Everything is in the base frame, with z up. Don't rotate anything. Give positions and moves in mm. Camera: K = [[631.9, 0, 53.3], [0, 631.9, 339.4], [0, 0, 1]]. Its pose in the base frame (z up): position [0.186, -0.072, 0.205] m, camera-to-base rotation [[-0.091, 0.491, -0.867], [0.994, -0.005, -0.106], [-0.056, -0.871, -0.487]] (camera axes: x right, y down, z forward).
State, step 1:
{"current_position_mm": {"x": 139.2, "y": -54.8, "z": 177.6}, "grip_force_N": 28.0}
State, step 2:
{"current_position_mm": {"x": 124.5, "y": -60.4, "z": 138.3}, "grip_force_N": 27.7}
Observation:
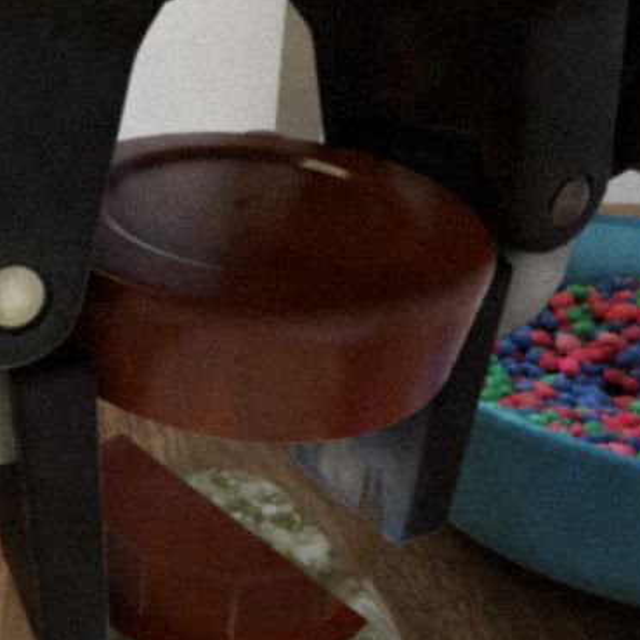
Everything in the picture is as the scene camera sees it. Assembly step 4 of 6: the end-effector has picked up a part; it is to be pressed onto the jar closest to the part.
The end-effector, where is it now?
{"x": 124.5, "y": -60.4, "z": 138.3}
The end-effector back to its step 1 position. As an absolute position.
{"x": 139.2, "y": -54.8, "z": 177.6}
